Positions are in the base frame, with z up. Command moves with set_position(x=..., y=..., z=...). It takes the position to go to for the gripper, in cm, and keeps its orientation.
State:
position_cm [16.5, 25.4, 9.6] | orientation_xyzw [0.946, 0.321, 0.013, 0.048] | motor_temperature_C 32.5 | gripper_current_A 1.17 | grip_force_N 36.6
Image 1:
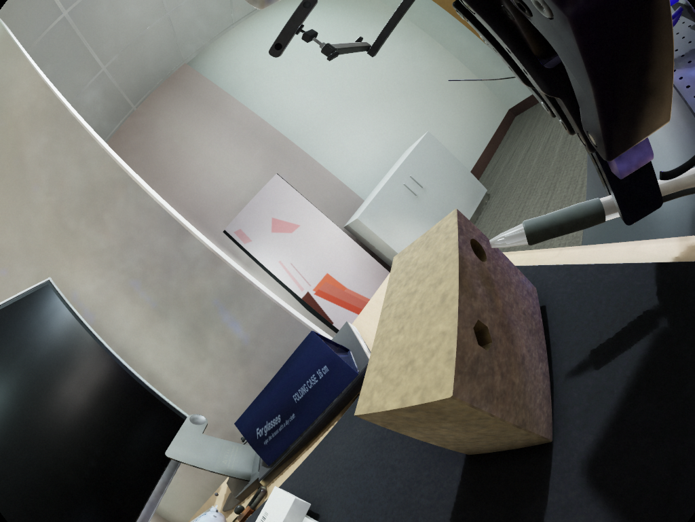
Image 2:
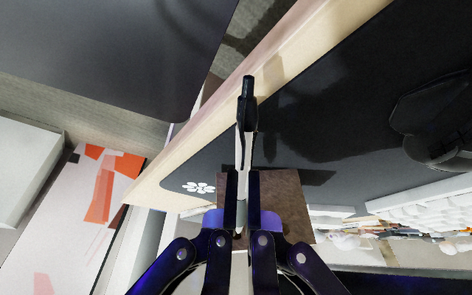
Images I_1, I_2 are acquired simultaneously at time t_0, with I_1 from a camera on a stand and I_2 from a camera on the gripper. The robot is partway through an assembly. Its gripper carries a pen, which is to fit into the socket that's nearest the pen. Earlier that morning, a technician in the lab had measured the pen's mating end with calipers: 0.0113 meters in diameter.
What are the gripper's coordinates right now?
[16.5, 25.4, 9.6]
